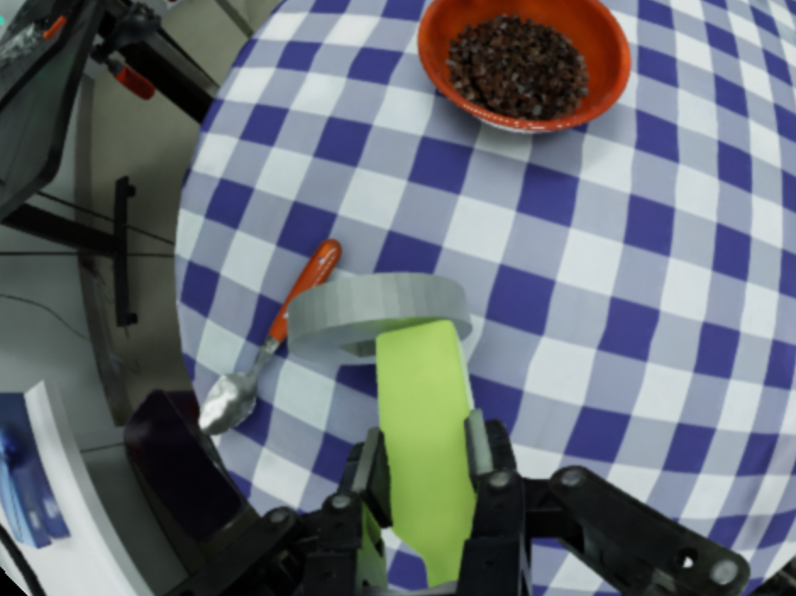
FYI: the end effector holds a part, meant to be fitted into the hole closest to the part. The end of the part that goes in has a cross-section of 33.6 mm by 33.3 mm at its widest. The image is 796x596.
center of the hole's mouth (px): (381, 346)
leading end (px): (421, 341)
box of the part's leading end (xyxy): [374, 315, 462, 362]
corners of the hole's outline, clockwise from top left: (334, 345), (408, 332), (422, 346), (359, 357)
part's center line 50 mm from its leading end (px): (434, 450)
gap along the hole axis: 4.1 mm
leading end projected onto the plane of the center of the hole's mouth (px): (419, 332)
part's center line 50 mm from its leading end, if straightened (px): (439, 452)
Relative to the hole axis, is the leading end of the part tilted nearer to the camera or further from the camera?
further
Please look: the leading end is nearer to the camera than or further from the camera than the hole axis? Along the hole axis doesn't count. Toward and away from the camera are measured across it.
nearer
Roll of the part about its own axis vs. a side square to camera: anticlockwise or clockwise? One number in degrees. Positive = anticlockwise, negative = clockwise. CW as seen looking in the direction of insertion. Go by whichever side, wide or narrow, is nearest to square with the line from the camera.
11
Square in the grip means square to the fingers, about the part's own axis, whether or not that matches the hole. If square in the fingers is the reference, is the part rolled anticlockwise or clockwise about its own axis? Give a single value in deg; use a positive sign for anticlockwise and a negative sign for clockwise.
2
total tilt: 16 deg
